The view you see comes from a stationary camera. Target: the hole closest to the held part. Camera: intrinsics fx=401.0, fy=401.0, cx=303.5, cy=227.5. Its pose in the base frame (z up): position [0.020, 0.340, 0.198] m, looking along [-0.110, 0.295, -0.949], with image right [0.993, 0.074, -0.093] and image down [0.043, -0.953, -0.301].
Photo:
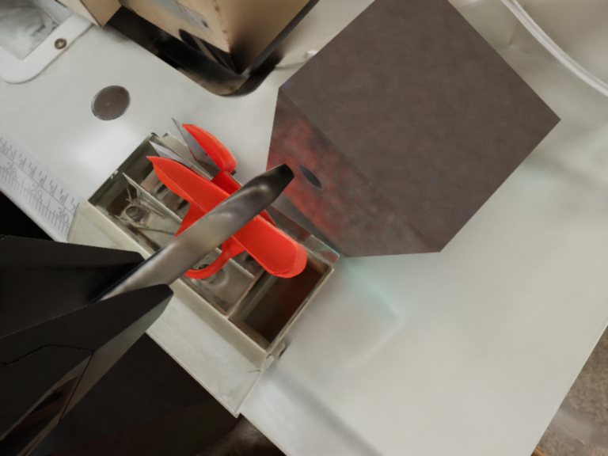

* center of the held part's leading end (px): (288, 170)
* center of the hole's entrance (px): (310, 177)
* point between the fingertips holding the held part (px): (149, 282)
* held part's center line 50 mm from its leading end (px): (160, 270)
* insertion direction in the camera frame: [0.70, -0.70, 0.15]
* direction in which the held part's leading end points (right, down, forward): [0.73, -0.62, 0.29]
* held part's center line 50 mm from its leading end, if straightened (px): (173, 280)
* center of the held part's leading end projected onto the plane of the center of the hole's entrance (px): (300, 158)
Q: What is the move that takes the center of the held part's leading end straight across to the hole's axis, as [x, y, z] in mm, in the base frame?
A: [2.8, -2.4, -9.3]
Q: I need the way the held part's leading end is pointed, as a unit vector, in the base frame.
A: [0.66, 0.73, -0.16]
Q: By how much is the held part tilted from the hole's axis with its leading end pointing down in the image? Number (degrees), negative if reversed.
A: 5
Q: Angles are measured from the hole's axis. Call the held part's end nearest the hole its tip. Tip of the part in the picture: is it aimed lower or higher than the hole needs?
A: lower
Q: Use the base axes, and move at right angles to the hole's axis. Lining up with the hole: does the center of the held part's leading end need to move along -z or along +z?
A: -z
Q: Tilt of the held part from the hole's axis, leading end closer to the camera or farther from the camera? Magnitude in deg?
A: farther, 8°
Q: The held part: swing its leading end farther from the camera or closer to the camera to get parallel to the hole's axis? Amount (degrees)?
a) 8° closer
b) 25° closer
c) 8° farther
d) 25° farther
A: a
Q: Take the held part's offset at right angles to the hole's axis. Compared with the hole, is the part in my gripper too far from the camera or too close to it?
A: It's too close to the camera.
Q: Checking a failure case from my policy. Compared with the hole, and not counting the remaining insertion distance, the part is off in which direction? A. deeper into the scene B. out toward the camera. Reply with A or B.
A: B
